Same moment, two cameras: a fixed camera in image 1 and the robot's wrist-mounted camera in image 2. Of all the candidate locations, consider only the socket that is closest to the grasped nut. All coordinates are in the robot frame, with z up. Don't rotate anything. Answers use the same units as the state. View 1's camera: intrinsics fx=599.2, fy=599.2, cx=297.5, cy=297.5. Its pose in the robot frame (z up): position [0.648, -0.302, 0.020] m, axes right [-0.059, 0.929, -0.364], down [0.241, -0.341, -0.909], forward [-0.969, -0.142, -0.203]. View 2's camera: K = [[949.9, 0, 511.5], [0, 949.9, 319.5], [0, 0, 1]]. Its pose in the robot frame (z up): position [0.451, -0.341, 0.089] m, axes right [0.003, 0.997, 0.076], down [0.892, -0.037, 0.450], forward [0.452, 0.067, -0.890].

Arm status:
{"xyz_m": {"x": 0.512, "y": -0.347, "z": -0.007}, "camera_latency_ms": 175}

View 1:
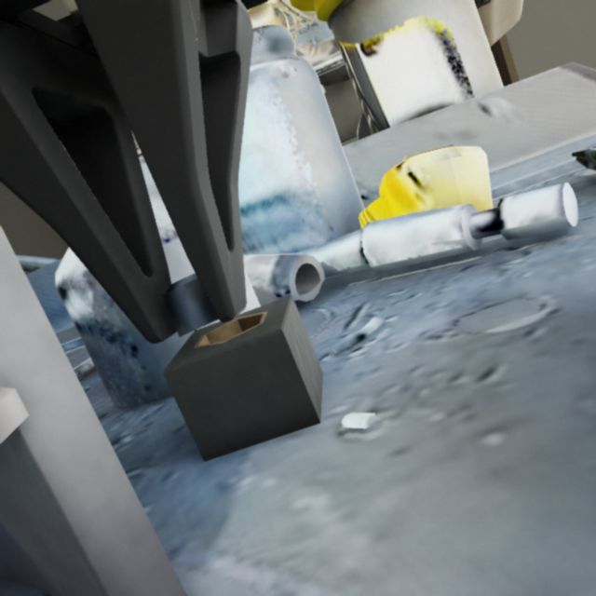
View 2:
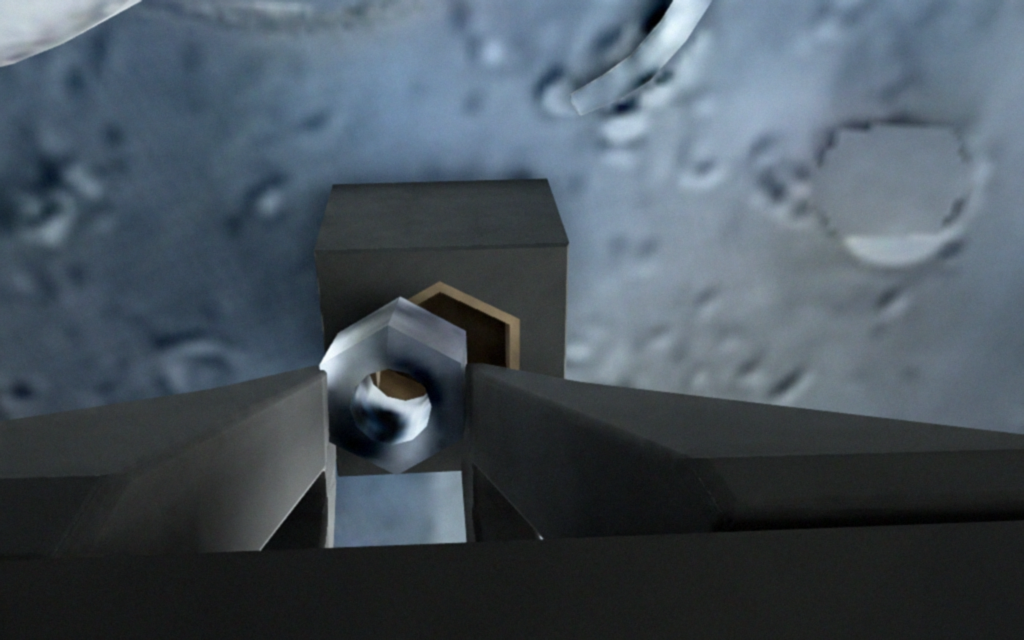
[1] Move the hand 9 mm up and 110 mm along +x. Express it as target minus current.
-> {"x": 0.110, "y": 0.000, "z": 0.009}

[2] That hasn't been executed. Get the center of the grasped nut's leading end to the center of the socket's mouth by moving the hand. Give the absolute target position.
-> {"x": 0.513, "y": -0.342, "z": -0.010}
